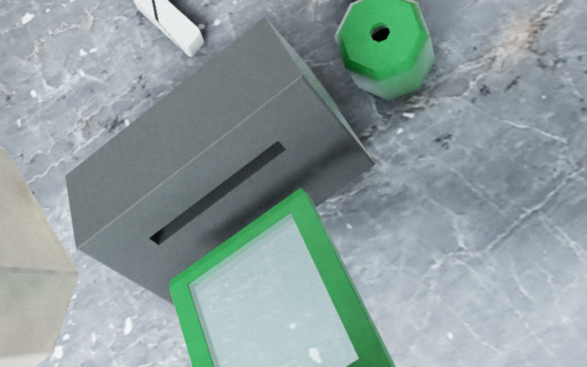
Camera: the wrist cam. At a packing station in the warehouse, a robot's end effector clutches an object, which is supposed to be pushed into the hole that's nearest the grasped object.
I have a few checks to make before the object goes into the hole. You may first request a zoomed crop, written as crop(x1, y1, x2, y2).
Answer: crop(50, 17, 400, 367)
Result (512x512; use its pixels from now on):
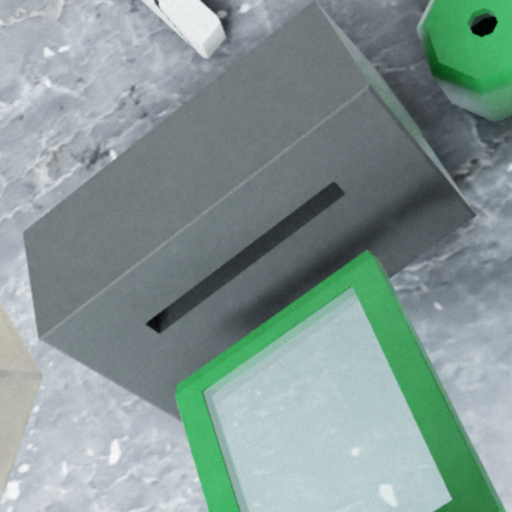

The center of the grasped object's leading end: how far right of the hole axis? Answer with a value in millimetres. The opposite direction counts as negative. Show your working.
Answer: Leading end at (271, 320), hole at (244, 259)
Gap along the axis ≈ 20.2 mm
Pushed straight in, it lands at (247, 259)
Its miss has a component of 3.4 px right
Scale that way ≈ 4.4 px/mm
Offset = 3.4 / 4.4 = 0.8 mm
=> 0.8

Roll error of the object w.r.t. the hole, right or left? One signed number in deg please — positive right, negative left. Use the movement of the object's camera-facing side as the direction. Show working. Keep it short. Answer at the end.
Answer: Across its leading end, its midline runs from (179, 386) to (369, 251)
Matched to the hole, that would run from (176, 385) to (371, 252)
So it's rolled about 2° left
=> -2

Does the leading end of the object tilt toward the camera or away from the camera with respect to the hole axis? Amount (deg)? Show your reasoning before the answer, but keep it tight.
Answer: Leading end at (271, 320)
30 mm back along its center line: (317, 438)
If it were straight, that would be at (313, 428)
The difference has a component of 11.5 px away from the camera
At about 3.0 px/mm, that's 11.5 / 3.0 = 3.8 mm
Its rear end leans asin(3.8 / 30) = 7° that way, so its leading end points toward the camera
=> Toward, 7°

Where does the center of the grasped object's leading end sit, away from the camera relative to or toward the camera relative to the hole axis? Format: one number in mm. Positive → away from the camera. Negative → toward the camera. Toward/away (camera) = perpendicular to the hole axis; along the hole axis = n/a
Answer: 0.4
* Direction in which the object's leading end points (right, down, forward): [-0.35, -0.72, 0.60]
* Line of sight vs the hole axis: 44°
